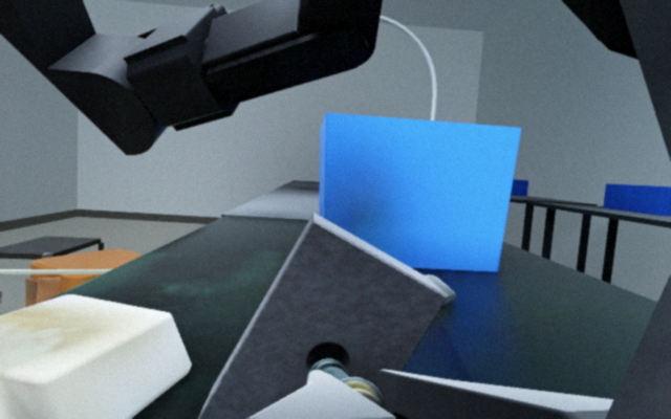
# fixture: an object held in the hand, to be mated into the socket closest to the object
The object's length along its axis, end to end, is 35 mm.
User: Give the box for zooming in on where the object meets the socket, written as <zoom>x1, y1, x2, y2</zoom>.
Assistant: <zoom>270, 299, 390, 419</zoom>
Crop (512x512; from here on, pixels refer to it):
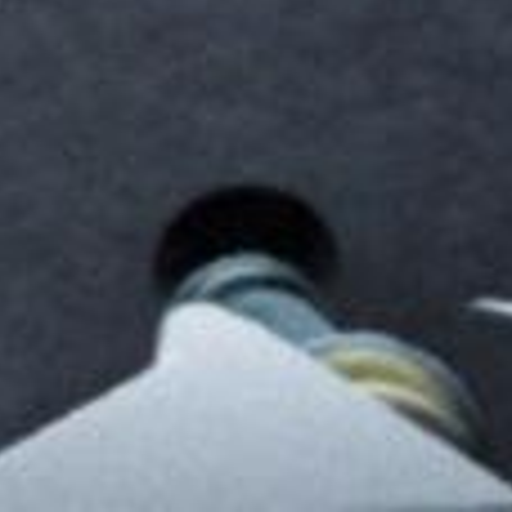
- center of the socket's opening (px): [247, 278]
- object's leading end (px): [243, 345]
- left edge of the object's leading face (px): [154, 358]
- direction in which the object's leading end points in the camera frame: [-0.22, 0.07, 0.97]
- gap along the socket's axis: 0.7 cm
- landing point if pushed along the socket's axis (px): [241, 306]

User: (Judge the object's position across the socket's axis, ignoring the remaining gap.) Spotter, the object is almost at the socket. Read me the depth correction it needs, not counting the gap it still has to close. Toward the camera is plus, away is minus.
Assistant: +2 mm
